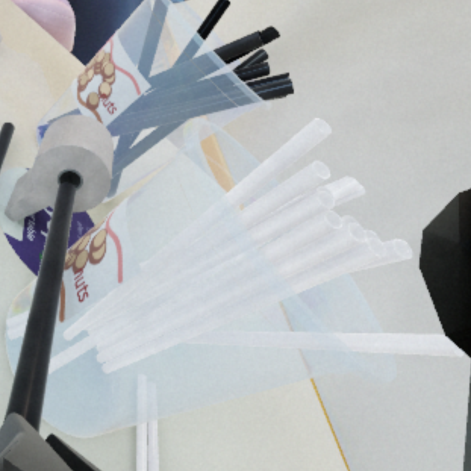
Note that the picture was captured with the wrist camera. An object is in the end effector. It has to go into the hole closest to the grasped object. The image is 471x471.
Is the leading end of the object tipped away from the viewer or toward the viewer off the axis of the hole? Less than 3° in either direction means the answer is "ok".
Away

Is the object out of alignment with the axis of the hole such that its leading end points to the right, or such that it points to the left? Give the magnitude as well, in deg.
1° left
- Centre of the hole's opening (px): (70, 180)
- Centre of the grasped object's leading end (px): (66, 190)
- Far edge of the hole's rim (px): (68, 189)
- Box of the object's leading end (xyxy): [57, 182, 75, 198]
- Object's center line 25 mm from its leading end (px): (63, 208)
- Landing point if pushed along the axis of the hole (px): (69, 180)
